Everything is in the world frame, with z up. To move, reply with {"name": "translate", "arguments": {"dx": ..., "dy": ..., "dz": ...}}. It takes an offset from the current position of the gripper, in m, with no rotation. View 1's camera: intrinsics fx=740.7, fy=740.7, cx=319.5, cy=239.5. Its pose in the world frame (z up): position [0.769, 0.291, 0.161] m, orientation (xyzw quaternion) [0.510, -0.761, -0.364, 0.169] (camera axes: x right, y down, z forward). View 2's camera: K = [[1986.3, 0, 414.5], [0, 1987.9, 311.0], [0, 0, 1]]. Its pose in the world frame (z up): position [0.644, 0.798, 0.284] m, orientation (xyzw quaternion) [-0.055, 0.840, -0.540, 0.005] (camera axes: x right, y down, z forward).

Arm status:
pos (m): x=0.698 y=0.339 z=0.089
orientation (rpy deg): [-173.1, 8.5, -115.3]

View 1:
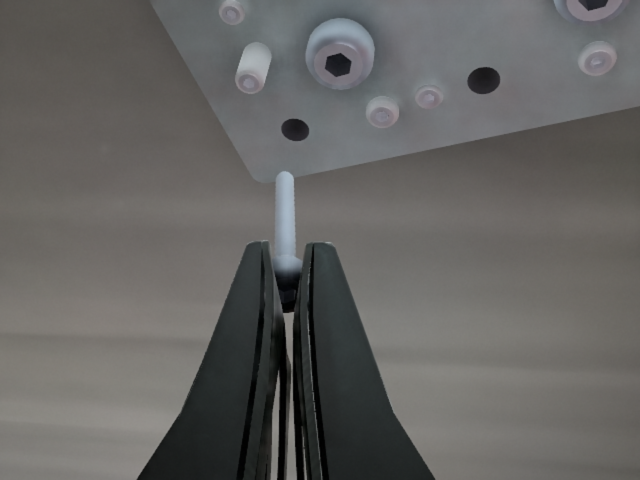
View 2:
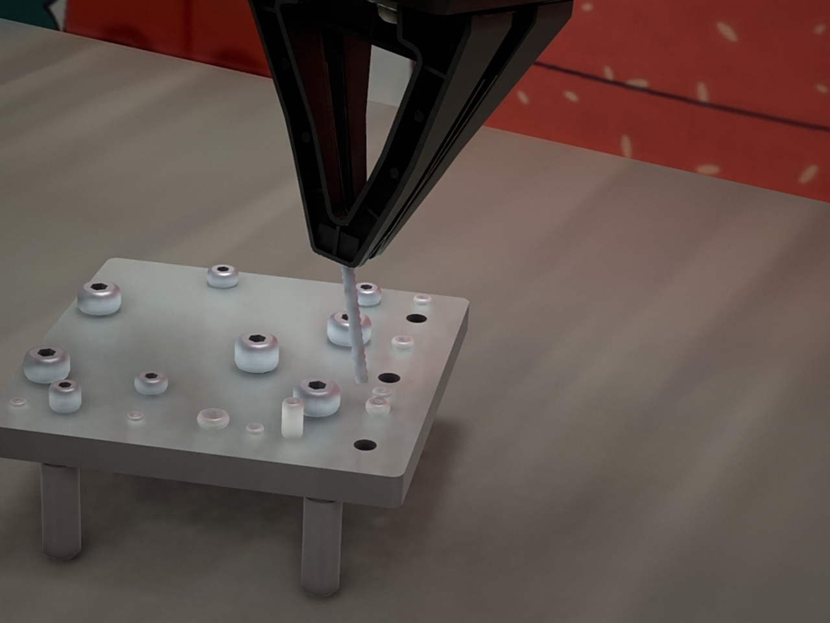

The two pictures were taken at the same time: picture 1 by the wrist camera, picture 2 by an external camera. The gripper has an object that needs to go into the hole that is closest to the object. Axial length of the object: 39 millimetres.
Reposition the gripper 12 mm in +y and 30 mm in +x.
{"name": "translate", "arguments": {"dx": 0.030, "dy": 0.012, "dz": 0.000}}

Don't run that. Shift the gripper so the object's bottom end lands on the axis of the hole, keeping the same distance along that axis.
{"name": "translate", "arguments": {"dx": -0.002, "dy": 0.001, "dz": 0.000}}
